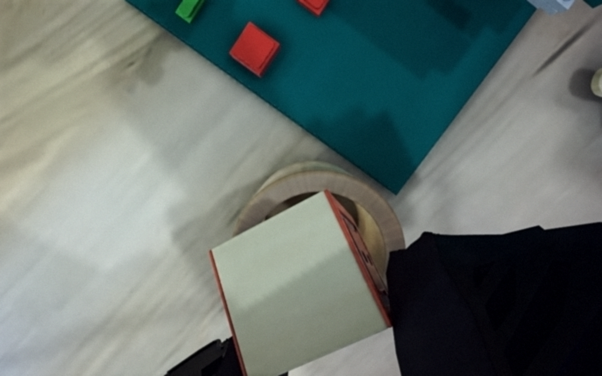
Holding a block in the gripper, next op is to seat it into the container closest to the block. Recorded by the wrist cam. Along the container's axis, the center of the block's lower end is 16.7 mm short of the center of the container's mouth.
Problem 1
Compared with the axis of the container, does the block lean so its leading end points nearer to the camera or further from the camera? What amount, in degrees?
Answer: Further, 29°

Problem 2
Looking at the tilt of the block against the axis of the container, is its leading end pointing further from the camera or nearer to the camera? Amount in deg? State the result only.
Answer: Further, 29°

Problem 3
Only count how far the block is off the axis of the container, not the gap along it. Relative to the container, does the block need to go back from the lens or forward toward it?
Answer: Forward toward the lens, 2.1 mm.

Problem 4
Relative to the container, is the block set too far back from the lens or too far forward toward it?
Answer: Too far back from the lens, 2.1 mm.

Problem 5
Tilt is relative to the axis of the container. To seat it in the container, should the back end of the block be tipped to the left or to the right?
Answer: right

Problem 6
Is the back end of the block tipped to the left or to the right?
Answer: left

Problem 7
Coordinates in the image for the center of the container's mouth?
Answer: (318, 258)

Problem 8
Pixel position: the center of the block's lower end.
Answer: (325, 286)

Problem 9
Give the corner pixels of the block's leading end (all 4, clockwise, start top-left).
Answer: (263, 261), (352, 216), (401, 316), (297, 361)

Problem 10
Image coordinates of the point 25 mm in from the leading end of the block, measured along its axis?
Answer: (295, 284)

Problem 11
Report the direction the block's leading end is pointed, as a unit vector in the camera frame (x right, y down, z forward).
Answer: [0.33, 0.29, 0.90]

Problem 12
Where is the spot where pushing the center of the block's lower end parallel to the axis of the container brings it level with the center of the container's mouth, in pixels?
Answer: (321, 264)

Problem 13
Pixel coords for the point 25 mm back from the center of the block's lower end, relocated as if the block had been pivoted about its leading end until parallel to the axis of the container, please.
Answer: (336, 339)
